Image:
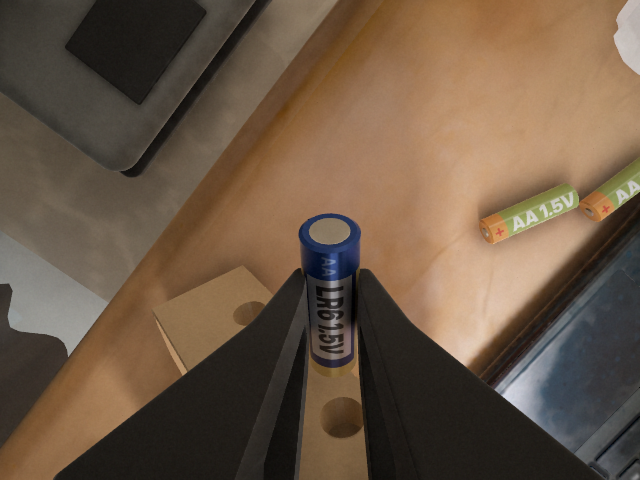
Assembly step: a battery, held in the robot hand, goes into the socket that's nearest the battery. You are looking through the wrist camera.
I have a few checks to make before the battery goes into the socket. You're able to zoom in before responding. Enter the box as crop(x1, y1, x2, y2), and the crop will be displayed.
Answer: crop(180, 140, 520, 480)
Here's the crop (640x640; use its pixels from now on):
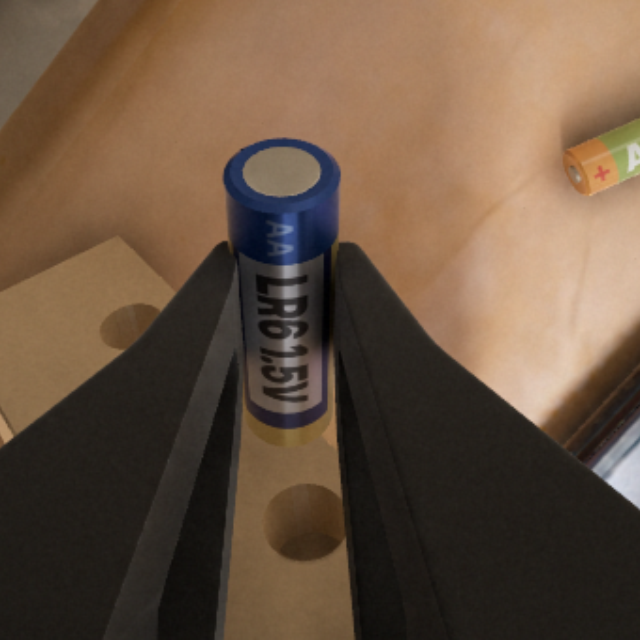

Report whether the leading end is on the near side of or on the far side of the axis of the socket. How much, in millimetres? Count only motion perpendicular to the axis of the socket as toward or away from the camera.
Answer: 3 mm to the far side

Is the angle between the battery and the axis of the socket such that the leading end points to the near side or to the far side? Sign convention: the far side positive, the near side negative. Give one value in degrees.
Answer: +7

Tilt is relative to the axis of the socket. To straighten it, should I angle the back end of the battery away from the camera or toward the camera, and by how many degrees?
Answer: Away from the camera, 7 degrees

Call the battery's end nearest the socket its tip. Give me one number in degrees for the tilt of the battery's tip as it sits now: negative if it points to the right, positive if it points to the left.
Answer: +4°

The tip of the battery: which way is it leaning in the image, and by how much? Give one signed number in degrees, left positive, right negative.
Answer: 4°

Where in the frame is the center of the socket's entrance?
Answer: (305, 520)

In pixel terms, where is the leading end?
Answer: (288, 411)

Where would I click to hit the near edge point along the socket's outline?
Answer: (311, 560)

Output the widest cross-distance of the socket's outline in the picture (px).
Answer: 87

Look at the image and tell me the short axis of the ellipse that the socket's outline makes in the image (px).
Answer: 77

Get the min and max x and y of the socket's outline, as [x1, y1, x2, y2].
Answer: [262, 483, 348, 561]

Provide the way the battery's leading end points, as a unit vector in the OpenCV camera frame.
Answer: [0.04, 0.76, 0.65]

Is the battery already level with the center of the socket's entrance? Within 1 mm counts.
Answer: no

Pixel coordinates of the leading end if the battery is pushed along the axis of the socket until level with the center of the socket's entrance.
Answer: (302, 506)
